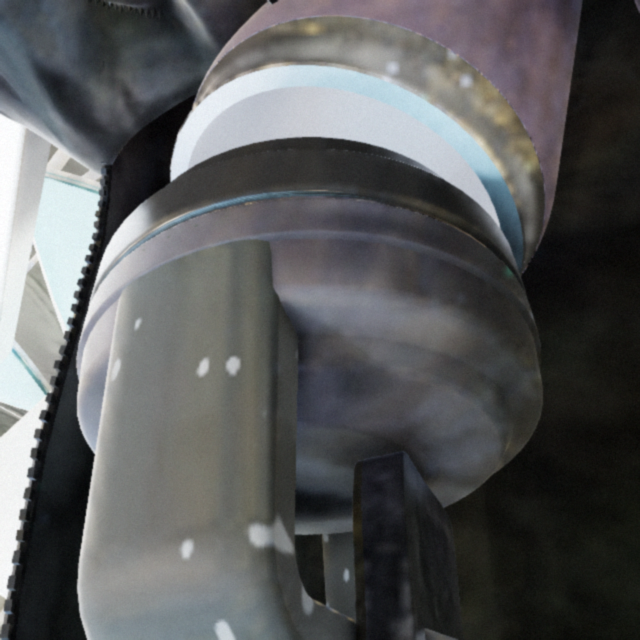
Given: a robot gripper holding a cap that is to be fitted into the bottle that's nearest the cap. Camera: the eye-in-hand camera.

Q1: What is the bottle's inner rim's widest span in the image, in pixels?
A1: 332 px

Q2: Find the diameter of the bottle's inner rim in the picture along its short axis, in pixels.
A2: 242 px

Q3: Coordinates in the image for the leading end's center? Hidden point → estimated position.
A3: (308, 288)

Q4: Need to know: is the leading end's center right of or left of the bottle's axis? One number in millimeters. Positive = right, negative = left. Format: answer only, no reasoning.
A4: 0

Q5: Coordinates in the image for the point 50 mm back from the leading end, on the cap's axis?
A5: (315, 544)

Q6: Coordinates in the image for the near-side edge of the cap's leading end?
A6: (371, 144)

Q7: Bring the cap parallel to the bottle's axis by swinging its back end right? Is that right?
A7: No

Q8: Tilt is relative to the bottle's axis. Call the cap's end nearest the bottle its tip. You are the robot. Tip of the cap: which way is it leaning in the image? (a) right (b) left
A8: b

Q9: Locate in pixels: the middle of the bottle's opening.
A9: (334, 242)

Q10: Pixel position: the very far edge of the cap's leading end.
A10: (268, 381)
